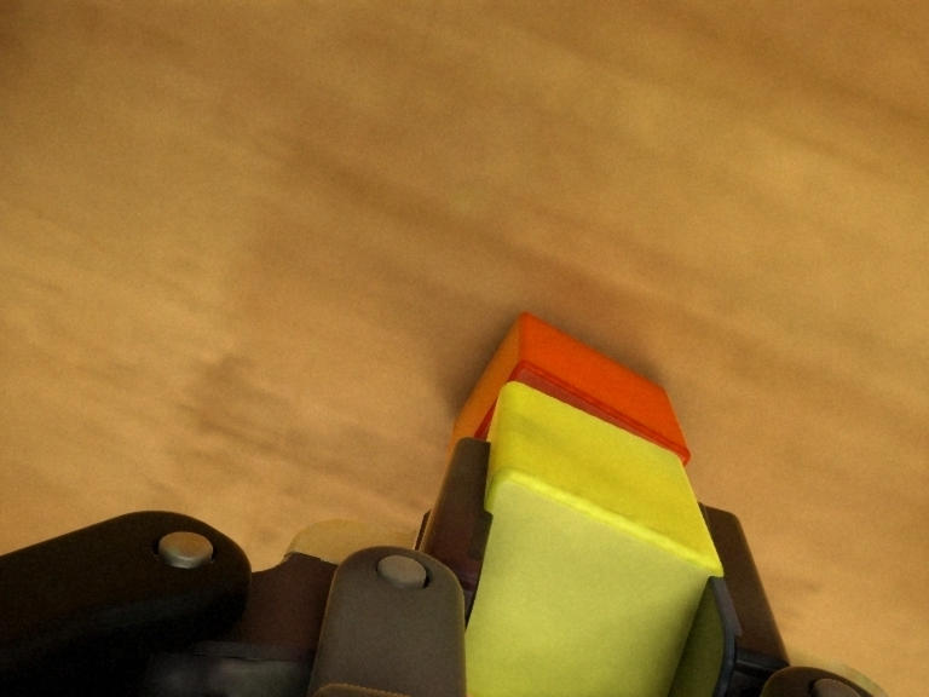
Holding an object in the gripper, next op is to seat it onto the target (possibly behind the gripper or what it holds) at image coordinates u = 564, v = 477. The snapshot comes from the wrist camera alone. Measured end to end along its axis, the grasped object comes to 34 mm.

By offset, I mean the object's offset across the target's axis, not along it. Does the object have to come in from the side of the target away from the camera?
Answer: No

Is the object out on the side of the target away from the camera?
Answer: No
